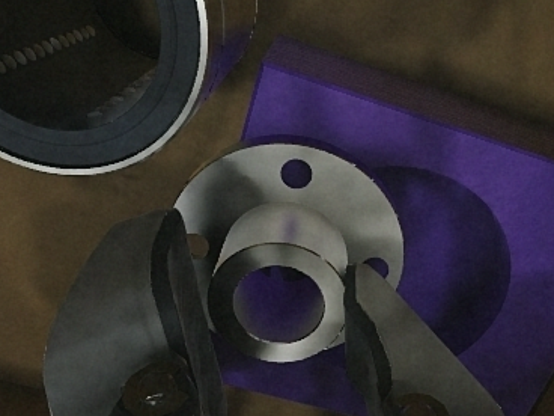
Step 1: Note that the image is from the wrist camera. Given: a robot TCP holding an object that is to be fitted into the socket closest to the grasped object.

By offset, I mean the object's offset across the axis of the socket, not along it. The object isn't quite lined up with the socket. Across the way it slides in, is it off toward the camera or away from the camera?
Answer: toward
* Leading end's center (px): [287, 246]
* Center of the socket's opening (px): [390, 280]
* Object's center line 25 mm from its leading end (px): [278, 302]
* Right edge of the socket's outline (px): [510, 280]
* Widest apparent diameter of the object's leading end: 232 px
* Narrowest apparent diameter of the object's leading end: 205 px
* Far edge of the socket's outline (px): [386, 375]
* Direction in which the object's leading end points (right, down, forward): [-0.02, -0.45, 0.89]
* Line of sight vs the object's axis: 27.5 degrees
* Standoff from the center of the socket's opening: 1 mm
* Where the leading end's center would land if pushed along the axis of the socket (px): [287, 244]
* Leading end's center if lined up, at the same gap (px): [391, 282]
